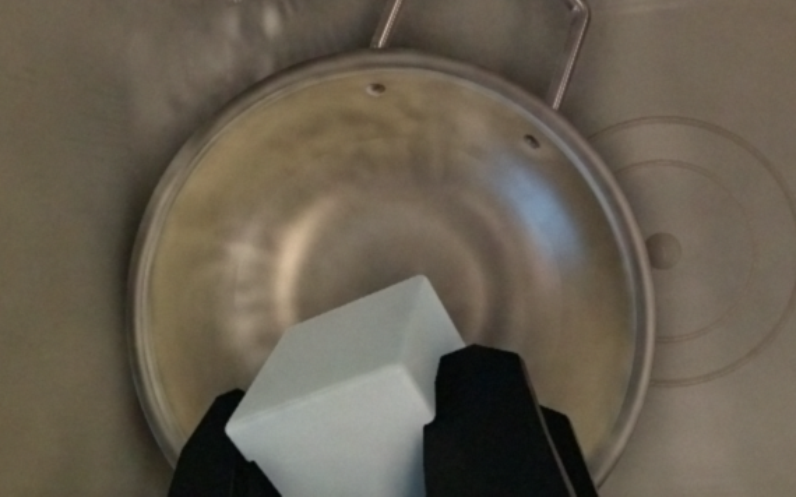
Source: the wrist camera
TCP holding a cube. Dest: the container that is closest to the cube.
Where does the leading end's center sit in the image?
[390, 358]
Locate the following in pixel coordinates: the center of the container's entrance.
[374, 316]
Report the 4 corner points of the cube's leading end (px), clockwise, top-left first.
[284, 327], [423, 266], [496, 391], [361, 439]
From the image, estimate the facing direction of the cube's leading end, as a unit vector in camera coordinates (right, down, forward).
[0.13, -0.38, 0.92]
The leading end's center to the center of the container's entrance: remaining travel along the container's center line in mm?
Can't tell exactly from nearly end-on: about 8 to 21 mm. A look from the side would settle it.
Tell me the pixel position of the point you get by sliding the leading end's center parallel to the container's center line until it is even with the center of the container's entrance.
[404, 338]
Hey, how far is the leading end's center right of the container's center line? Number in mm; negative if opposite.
+5.6
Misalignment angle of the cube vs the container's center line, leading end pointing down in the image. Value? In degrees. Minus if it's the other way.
-23
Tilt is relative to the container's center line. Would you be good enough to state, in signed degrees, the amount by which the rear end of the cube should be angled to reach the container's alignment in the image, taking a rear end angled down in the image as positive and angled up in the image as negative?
-23°
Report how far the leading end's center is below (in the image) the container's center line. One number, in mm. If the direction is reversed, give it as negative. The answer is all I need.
+4.1
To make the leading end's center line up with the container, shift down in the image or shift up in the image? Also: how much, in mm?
Up, 4.1 mm
